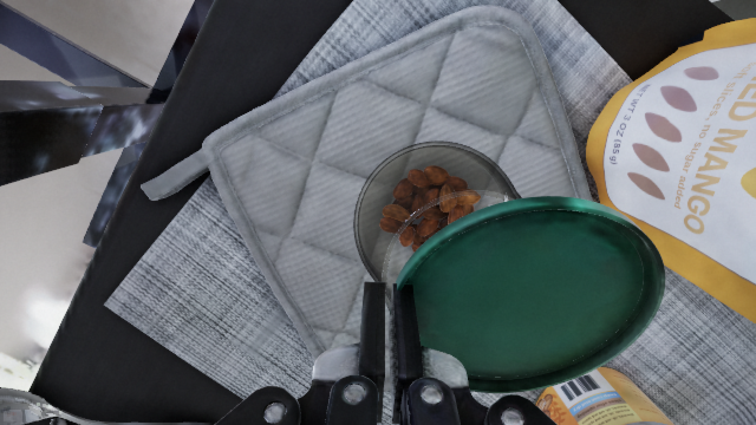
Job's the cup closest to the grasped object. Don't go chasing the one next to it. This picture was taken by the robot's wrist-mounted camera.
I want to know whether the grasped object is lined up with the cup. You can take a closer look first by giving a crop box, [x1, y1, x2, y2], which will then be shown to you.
[260, 25, 660, 425]
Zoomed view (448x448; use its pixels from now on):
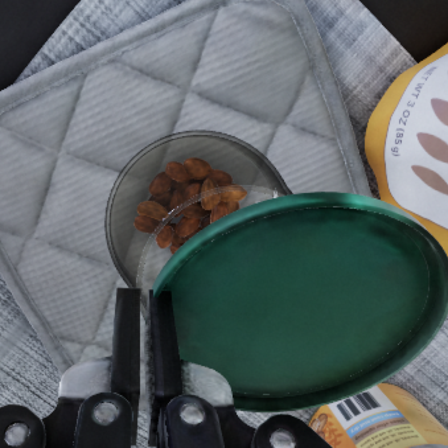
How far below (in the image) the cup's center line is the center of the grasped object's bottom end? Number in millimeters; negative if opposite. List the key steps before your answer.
Leading end at (289, 312), cup at (235, 282)
Gap along the axis ≈ 21.2 mm
Pushed straight on, it lands at (267, 285)
Its miss has a component of 3.9 px toward the bottom of the picture
Scale that way ≈ 2.65 px/mm
Offset = 3.9 / 2.65 = 1.5 mm
Final answer: 1.5
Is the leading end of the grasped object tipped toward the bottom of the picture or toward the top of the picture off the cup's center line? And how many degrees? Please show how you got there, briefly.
Leading end at (289, 312)
10 mm back along its center line: (298, 338)
If it were straight, that would be at (301, 328)
The difference has a component of 11.4 px toward the bottom of the picture
At about 3.09 px/mm, that's 11.4 / 3.09 = 3.7 mm
Its back end leans asin(3.7 / 10) = 22° that way, so its leading end points toward the top of the picture
Final answer: Up, 22°
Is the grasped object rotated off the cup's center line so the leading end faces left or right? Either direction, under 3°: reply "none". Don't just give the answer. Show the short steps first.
Leading end at (289, 312)
10 mm back along its center line: (298, 338)
If it were straight, that would be at (301, 328)
The difference has a component of 1.5 px left
At about 3.34 px/mm, that's 1.5 / 3.34 = 0.4 mm
Its back end leans asin(0.4 / 10) = 2° that way, so its leading end points right
Final answer: none
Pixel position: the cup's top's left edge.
(135, 284)
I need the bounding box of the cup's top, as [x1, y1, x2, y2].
[136, 184, 331, 369]
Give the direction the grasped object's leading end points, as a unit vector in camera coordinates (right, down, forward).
[-0.01, -0.60, 0.80]
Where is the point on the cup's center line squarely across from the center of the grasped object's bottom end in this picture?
(252, 309)
